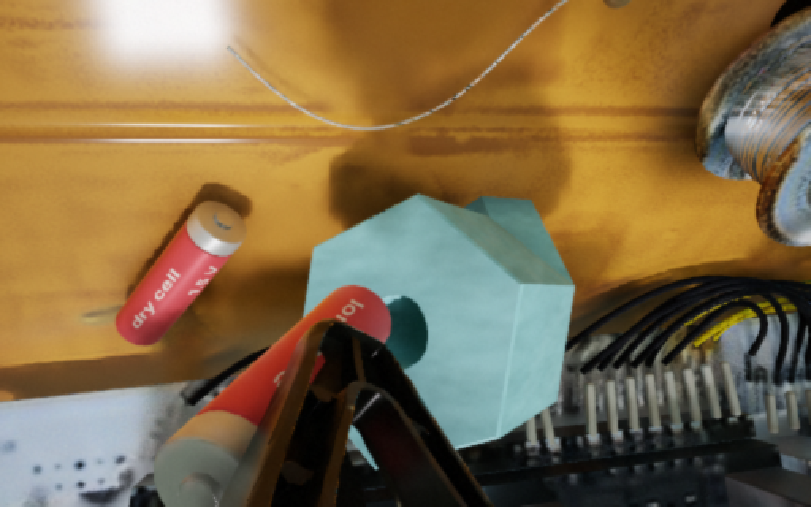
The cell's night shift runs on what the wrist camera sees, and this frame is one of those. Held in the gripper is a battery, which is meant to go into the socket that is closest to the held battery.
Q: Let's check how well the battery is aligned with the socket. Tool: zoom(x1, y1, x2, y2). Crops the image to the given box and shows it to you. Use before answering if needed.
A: zoom(80, 37, 550, 507)
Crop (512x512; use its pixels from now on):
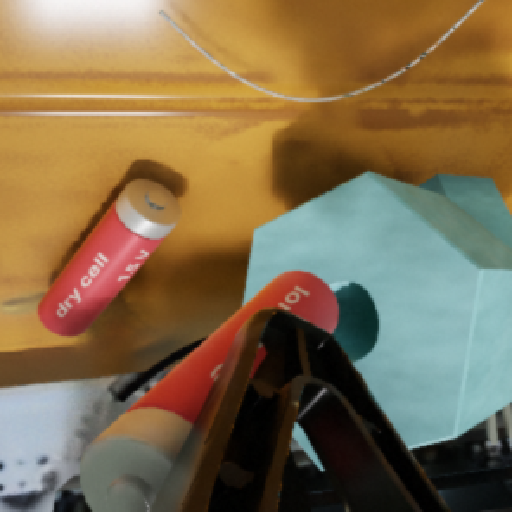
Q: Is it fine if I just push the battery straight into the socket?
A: Not yet. Swing the battery's tail end 22 degrees up in the image and 11 degrees away from the camera, pivoting on its leading end. Move the battery 4 mm down in the image and 1 mm towards the camera. Then guide it straight in.
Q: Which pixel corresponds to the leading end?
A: [303, 305]
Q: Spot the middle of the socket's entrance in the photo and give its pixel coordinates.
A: [343, 322]
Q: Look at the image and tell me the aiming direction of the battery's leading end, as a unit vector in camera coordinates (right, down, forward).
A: [0.27, -0.29, 0.92]
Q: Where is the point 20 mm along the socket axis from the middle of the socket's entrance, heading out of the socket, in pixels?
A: [281, 329]
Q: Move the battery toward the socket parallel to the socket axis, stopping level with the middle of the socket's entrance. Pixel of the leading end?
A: [337, 303]
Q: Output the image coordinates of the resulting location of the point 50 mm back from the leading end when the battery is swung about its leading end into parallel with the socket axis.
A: [40, 323]
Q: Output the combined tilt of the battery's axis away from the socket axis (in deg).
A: 24 degrees
